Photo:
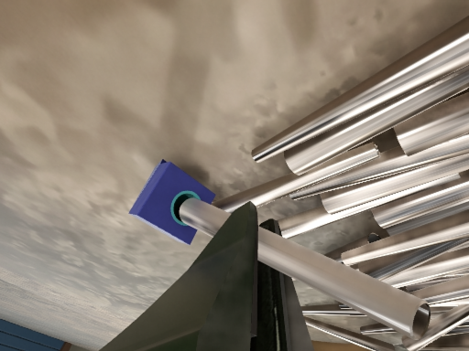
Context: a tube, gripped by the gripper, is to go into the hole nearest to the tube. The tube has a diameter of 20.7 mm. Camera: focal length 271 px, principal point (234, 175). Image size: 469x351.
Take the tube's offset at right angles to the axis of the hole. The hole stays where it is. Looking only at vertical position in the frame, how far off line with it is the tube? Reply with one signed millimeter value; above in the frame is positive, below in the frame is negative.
-2.1 mm
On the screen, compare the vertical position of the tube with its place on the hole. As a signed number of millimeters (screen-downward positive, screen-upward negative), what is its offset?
+2.1 mm
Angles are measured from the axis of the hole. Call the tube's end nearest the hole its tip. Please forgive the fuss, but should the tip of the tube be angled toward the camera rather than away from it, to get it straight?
Yes
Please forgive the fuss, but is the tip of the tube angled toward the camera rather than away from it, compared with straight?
No
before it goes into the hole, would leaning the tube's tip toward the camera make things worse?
no
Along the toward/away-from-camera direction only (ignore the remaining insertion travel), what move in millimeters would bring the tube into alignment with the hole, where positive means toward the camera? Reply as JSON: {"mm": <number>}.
{"mm": 3.1}
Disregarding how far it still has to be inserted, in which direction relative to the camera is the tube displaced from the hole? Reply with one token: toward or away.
away
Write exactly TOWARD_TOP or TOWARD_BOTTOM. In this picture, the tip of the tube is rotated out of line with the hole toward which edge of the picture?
TOWARD_TOP
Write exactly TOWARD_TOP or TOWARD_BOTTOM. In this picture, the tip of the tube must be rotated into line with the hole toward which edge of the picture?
TOWARD_BOTTOM
